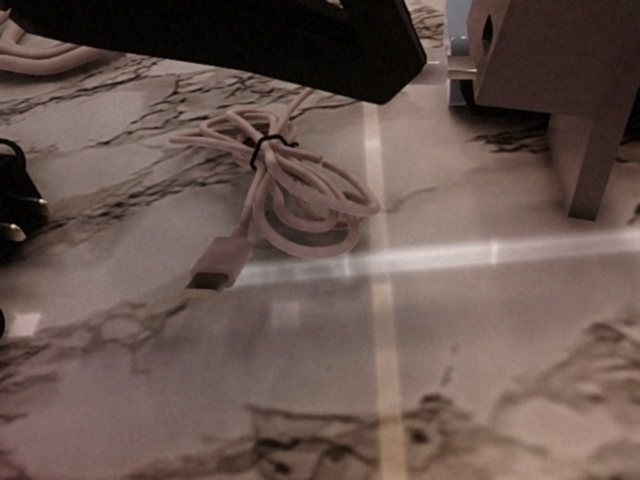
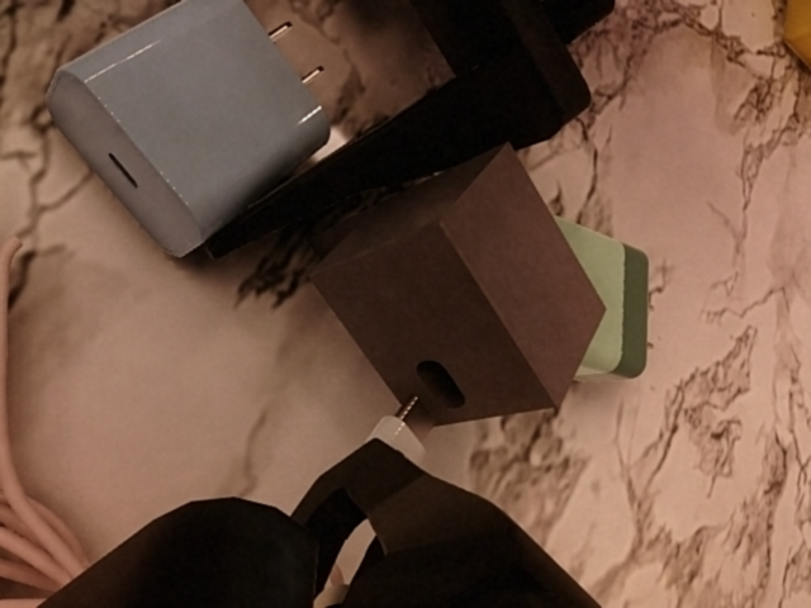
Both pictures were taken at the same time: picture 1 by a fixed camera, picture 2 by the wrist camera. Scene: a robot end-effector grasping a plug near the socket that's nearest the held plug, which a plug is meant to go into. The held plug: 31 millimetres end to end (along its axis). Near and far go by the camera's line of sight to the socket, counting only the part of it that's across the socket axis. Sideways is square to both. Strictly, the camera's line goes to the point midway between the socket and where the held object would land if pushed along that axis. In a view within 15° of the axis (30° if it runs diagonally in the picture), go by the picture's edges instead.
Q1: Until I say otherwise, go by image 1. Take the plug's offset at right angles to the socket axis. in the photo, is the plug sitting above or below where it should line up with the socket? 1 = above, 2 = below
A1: 2
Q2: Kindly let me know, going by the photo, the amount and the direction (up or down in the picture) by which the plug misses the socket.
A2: Down, 7.6 mm
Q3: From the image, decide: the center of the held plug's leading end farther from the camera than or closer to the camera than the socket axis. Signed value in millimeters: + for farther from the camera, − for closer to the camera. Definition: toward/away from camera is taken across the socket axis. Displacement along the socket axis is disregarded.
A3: 0.2
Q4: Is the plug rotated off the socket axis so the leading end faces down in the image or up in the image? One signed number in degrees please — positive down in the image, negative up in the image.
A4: -5
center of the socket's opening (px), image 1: (487, 35)
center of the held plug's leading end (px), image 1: (474, 67)
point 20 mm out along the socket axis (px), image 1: (405, 26)
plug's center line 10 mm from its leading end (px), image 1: (434, 66)
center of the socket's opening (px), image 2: (440, 384)
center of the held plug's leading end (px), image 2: (422, 408)
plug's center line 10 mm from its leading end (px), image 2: (396, 446)
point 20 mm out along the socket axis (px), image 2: (390, 459)
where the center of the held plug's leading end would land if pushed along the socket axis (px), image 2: (425, 404)
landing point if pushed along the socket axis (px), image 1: (480, 68)
